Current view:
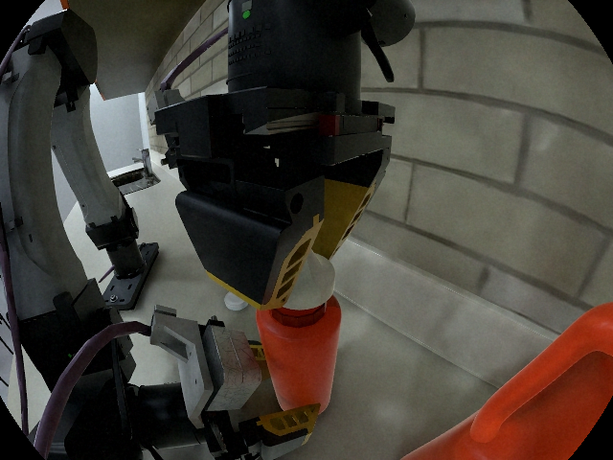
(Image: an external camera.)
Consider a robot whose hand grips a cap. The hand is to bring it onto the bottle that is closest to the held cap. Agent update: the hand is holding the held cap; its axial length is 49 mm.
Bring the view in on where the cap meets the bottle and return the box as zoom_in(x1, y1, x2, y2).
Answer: zoom_in(200, 230, 330, 360)
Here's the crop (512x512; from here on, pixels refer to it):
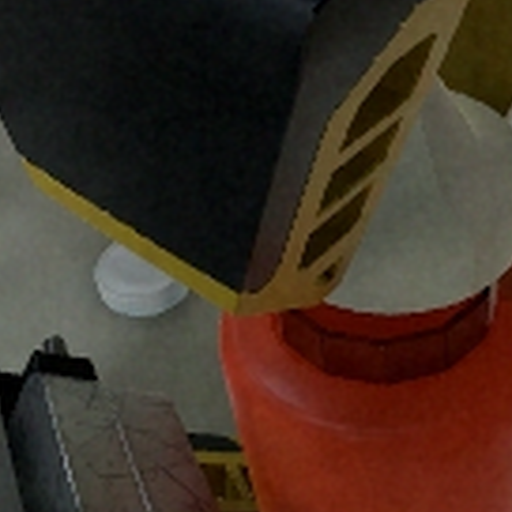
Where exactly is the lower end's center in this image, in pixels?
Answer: (394, 220)
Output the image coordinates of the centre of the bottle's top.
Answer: (382, 259)
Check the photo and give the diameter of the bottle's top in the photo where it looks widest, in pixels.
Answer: 228 px
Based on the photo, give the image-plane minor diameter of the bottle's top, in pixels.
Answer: 154 px
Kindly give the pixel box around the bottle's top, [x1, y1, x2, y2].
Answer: [269, 189, 496, 343]
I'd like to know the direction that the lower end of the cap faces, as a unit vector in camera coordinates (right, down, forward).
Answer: [0.02, 0.87, 0.48]
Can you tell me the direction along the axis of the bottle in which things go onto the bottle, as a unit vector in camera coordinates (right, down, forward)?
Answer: [0.01, 0.89, 0.46]
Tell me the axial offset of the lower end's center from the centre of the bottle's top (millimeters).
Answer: 3.3 mm
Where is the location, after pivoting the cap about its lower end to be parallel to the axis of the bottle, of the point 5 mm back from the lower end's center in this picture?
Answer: (394, 195)
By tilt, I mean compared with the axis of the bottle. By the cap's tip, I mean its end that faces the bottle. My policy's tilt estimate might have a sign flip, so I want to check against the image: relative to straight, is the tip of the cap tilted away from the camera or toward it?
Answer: The tip is tilted away from the camera.
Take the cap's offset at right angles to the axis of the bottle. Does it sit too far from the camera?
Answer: Yes.
